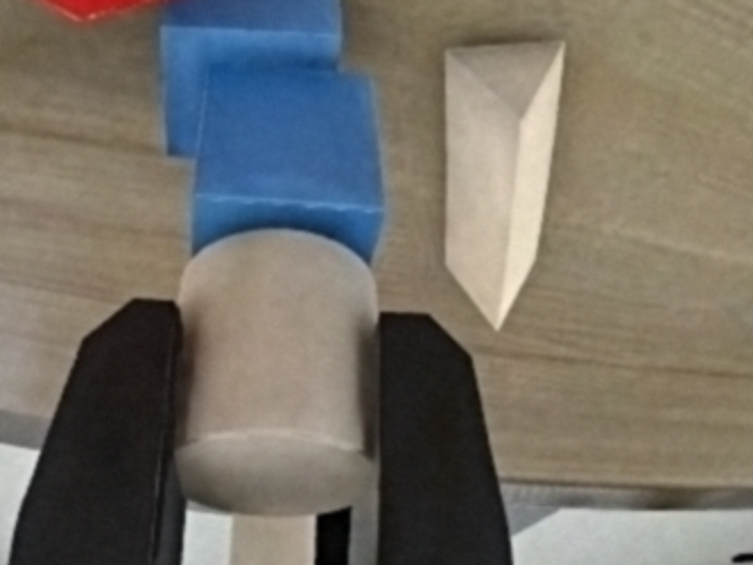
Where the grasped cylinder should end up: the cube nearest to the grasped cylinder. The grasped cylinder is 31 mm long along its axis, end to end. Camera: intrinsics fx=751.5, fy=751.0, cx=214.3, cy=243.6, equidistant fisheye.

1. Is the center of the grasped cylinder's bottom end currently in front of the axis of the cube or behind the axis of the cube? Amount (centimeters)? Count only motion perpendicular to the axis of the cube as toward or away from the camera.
behind, 0.20 cm
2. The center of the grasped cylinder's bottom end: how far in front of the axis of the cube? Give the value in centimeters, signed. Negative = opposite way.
-0.20
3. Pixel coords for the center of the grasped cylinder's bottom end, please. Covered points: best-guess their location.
(278, 289)
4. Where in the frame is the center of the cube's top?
(280, 265)
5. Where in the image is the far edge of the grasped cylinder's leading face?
(276, 342)
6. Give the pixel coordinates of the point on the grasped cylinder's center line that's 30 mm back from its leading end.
(270, 477)
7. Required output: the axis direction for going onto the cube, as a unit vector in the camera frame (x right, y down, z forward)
[0.08, -0.79, 0.61]
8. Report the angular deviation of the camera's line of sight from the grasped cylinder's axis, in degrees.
53 deg
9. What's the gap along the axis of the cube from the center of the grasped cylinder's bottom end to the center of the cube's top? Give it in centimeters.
0.31 cm
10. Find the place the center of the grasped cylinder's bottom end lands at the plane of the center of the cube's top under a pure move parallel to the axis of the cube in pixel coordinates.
(278, 273)
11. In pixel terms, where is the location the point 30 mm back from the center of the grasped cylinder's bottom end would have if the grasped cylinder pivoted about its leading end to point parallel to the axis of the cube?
(270, 480)
